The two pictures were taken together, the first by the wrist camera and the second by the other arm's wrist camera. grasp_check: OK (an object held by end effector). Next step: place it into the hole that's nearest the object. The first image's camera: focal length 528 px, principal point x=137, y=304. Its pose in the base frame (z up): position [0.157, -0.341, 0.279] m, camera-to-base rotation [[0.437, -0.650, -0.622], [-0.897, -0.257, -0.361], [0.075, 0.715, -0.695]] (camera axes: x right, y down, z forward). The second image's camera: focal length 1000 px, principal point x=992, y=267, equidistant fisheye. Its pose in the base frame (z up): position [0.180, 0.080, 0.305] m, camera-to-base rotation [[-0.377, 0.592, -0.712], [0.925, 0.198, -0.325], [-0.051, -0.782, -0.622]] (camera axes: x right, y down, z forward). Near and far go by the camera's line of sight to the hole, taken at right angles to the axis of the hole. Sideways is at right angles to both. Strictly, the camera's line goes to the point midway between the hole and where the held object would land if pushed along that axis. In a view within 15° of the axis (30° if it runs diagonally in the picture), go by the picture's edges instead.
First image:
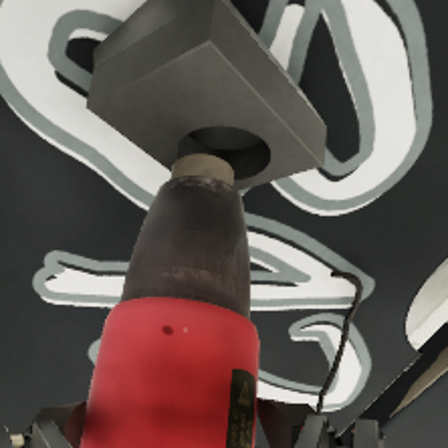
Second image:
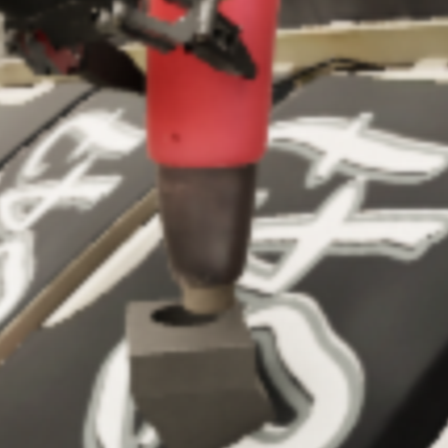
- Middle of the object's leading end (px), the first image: x=202, y=171
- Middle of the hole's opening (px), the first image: x=222, y=155
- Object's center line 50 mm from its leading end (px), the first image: x=190, y=260
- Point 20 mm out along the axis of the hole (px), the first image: x=218, y=191
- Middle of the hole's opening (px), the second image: x=188, y=314
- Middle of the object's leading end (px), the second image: x=209, y=305
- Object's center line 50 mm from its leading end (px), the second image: x=206, y=215
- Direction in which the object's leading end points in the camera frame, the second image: [-0.15, 0.97, 0.20]
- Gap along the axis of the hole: 3.9 mm
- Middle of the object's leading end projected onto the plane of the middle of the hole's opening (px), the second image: x=210, y=312
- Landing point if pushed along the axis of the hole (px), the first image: x=203, y=165

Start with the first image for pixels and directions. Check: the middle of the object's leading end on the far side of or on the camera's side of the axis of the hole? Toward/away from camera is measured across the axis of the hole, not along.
Far side

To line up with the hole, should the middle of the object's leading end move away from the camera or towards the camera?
Towards

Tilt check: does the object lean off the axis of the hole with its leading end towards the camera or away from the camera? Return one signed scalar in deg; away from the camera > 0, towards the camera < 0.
+1
